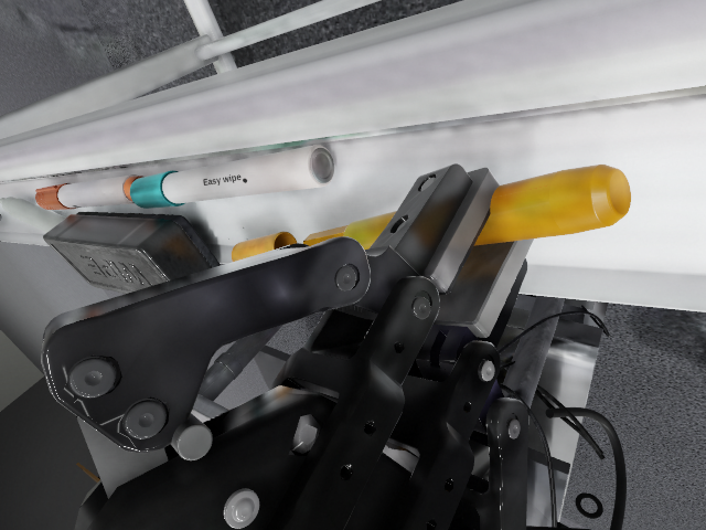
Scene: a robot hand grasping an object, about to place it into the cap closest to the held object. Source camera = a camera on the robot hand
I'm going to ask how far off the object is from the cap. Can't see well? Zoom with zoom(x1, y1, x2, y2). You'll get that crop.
zoom(230, 200, 350, 320)
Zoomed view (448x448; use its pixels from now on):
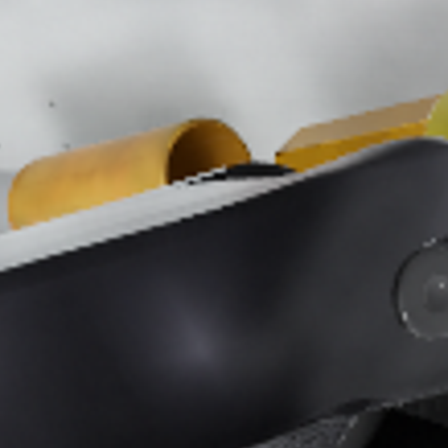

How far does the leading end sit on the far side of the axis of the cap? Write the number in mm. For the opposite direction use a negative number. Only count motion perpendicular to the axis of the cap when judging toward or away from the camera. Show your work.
Leading end at (318, 179), cap at (211, 177)
Gap along the axis ≈ 18.3 mm
Pushed straight in, it lands at (226, 194)
Its miss has a component of 12.1 px further from the camera
Scale that way ≈ 5.78 px/mm
Offset = 12.1 / 5.78 = 2.1 mm
Final answer: 2.1

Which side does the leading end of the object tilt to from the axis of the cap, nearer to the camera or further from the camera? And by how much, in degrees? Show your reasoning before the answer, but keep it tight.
If it were straight, the object would be seen about 43° from end-on
It's seen about 30° from end-on
Its tail end leans 43 - 30 = 13° nearer to the camera, so its leading end points further from the camera
Final answer: further, 13 deg

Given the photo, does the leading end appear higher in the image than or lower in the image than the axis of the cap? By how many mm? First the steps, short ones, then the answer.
Leading end at (318, 179), cap at (211, 177)
Gap along the axis ≈ 18.3 mm
Pushed straight in, it lands at (226, 194)
Its miss has a component of 19.8 px toward the bottom of the picture
Scale that way ≈ 7.46 px/mm
Offset = 19.8 / 7.46 = 2.7 mm
Final answer: lower, 2.7 mm
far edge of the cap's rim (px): (252, 170)
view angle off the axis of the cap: 40 deg
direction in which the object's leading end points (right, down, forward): [-0.56, 0.06, 0.82]
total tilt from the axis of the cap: 13 deg
